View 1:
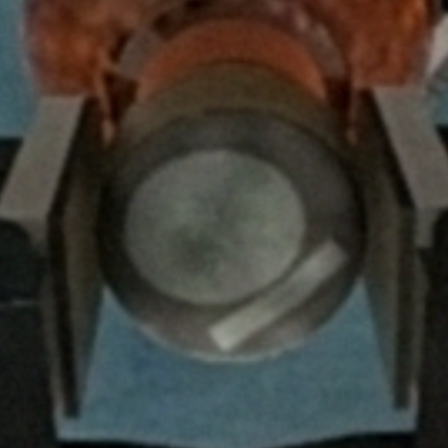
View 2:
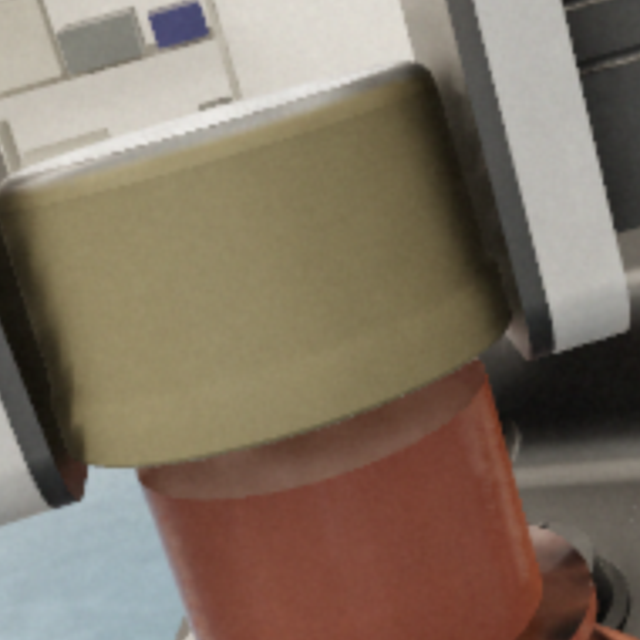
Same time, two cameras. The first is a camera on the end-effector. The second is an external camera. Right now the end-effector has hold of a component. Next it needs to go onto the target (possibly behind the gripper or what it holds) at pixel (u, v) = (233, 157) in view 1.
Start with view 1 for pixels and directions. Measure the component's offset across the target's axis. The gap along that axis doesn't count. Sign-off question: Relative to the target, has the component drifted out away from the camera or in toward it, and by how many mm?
Out away from the camera, 2 mm

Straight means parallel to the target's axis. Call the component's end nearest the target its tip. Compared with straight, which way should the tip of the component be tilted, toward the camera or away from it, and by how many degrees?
Toward the camera, 5.3°
